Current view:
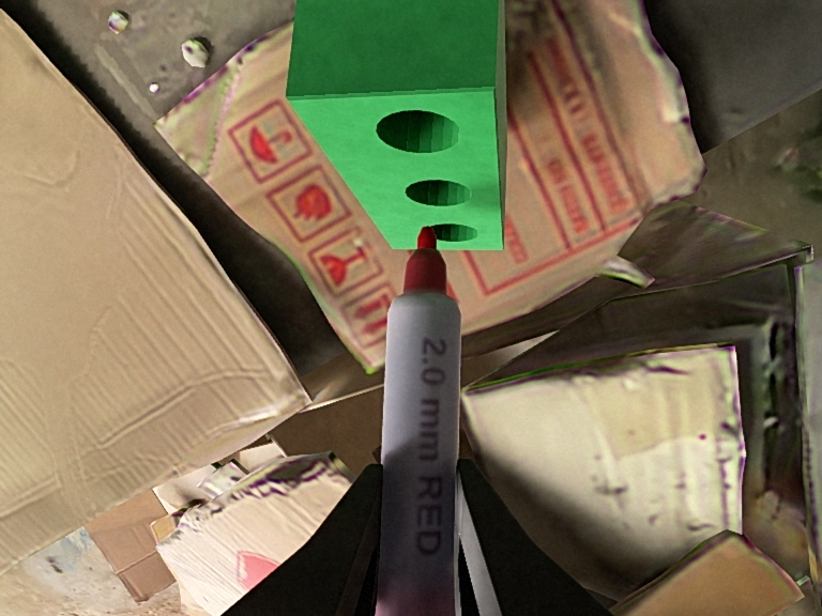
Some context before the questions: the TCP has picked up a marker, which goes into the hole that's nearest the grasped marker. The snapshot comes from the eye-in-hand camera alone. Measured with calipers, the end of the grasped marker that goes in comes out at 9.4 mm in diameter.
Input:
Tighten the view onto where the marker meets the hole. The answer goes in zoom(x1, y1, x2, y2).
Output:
zoom(310, 120, 550, 360)
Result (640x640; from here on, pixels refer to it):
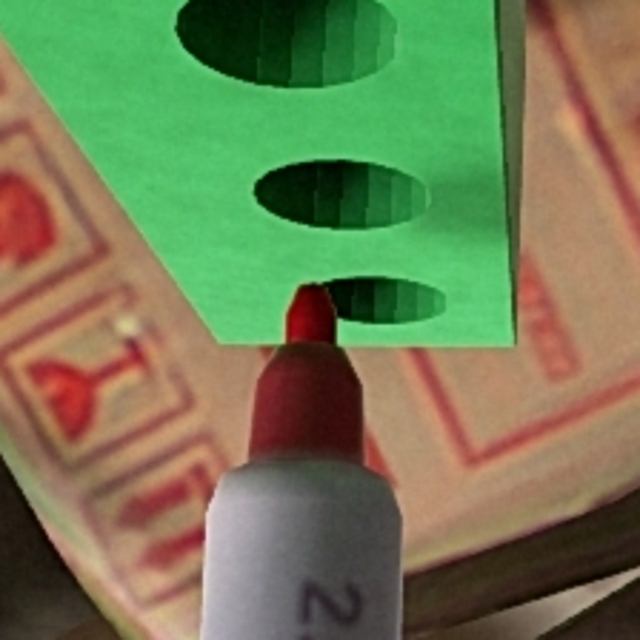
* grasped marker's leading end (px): (312, 282)
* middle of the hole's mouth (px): (341, 196)
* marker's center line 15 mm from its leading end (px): (306, 456)
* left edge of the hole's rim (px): (252, 192)
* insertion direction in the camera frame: [0.06, -0.98, 0.19]
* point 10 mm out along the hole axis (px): (335, 308)
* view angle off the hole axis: 67°
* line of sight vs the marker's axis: 72°
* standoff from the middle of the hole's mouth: 7.8 mm
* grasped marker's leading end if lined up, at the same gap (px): (336, 283)
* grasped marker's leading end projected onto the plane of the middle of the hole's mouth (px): (317, 195)
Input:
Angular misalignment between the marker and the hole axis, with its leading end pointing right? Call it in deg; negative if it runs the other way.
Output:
-2
